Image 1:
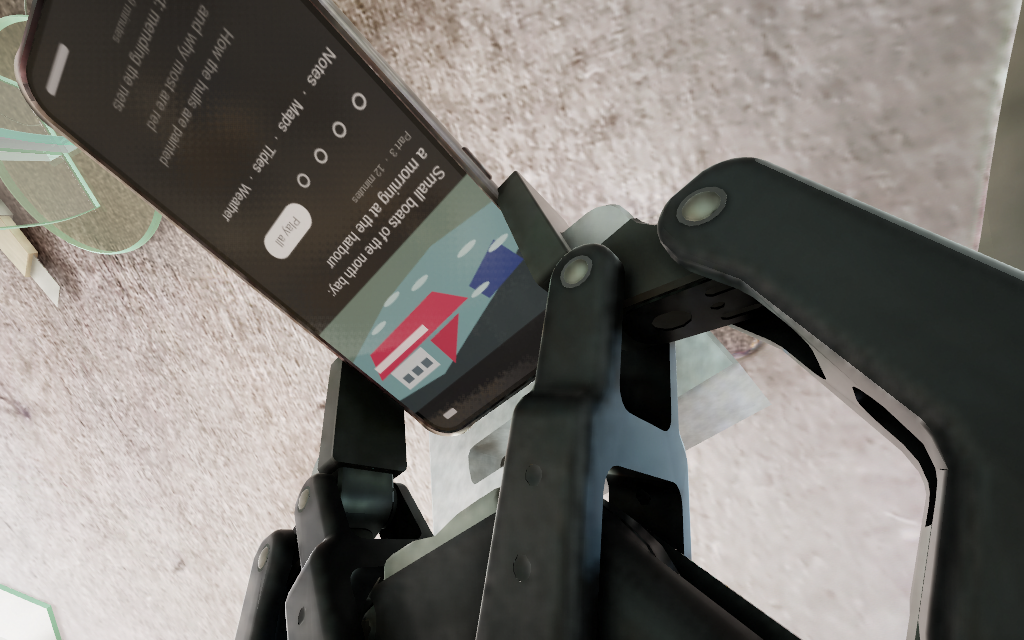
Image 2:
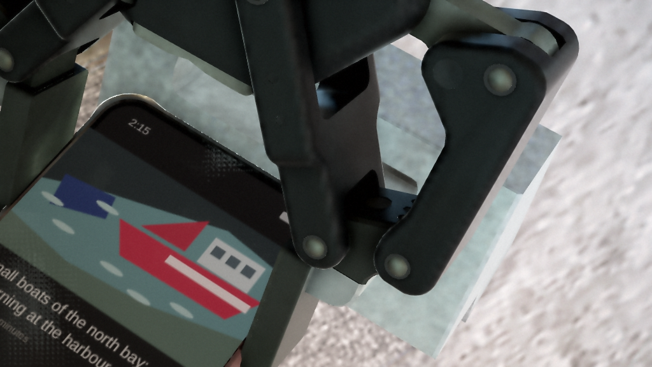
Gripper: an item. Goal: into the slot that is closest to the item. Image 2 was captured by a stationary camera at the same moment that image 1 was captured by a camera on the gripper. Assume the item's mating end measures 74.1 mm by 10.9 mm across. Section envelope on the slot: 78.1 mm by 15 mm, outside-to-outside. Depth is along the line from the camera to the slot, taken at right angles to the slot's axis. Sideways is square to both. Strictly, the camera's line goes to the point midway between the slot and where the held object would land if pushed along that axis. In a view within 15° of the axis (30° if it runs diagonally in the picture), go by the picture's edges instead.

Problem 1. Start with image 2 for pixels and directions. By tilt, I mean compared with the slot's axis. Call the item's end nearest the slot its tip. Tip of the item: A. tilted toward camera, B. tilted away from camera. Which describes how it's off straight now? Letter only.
A
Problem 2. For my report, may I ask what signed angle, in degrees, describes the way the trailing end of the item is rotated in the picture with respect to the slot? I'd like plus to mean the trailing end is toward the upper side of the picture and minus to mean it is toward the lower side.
-9.1°
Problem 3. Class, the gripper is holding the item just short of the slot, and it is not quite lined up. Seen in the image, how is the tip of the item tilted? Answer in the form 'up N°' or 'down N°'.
up 9.1°
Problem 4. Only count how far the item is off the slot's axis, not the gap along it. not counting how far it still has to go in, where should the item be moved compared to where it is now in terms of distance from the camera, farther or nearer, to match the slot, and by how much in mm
nearer, 5 mm
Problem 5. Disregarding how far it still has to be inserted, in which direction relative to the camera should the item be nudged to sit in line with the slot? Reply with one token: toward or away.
toward
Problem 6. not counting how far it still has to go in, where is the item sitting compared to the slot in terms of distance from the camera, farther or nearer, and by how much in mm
farther, 5 mm
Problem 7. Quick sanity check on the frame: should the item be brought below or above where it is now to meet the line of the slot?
Below
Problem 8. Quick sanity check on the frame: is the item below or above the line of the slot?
Above
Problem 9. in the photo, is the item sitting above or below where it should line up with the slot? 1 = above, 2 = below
1
